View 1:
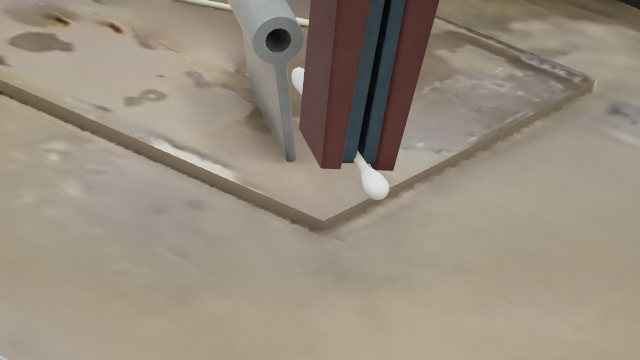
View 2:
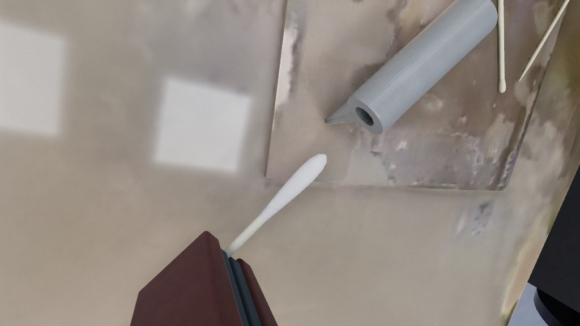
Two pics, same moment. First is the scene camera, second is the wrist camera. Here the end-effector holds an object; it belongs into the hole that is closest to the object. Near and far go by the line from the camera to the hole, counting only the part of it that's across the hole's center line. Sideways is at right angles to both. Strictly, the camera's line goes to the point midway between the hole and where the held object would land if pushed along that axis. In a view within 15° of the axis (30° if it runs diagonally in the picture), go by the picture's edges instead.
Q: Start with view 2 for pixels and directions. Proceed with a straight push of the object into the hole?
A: No. Tilt the object's rear end 2° up in the image and 4° farther from the camera, pivoting on its leading end. Move the object 0.2 cm closer to the camera. Then slide it straight in.
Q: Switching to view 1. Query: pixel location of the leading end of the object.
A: (296, 71)
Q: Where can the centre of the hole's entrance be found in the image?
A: (278, 40)
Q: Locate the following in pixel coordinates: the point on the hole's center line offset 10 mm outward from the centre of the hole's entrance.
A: (288, 58)
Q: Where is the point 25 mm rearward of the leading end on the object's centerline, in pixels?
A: (324, 111)
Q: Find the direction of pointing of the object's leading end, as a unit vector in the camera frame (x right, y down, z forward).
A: [-0.25, -0.39, 0.88]
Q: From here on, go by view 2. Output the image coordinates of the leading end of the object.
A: (325, 155)
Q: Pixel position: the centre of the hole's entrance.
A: (364, 116)
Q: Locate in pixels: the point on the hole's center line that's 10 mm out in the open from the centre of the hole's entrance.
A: (336, 142)
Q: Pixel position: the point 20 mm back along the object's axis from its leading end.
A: (270, 210)
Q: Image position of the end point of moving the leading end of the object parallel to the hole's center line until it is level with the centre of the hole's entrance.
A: (363, 119)
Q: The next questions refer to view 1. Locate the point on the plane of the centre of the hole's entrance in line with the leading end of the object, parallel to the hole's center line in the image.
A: (283, 47)
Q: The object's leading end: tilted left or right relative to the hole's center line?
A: Left
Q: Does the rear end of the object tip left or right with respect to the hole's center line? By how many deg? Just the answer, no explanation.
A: 3° right
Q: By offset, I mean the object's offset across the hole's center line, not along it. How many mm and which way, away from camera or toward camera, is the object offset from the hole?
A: 2 mm away from the camera.
